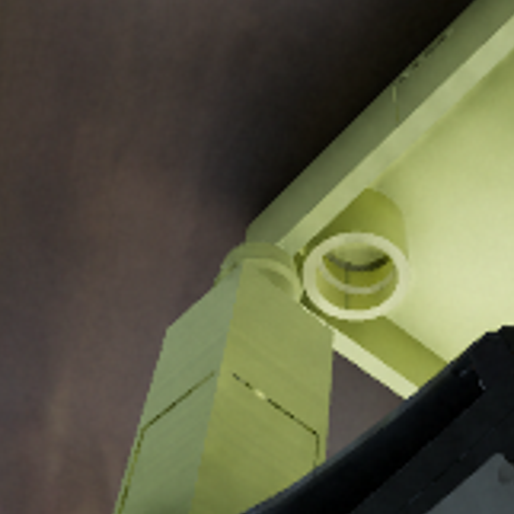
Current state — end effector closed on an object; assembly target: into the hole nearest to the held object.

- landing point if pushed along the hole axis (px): (264, 239)
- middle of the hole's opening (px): (356, 277)
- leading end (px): (260, 271)
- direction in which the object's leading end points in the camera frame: [0.13, -0.59, 0.80]
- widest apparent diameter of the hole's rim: 84 px
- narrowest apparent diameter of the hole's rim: 68 px
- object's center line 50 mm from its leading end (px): (236, 398)
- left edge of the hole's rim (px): (314, 274)
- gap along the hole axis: 15.6 mm
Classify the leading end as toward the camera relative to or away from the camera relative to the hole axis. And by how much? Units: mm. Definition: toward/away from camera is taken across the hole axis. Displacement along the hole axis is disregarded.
toward, 11.3 mm
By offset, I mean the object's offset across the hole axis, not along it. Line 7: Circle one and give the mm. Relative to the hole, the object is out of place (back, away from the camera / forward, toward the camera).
Forward, toward the camera, 11.3 mm
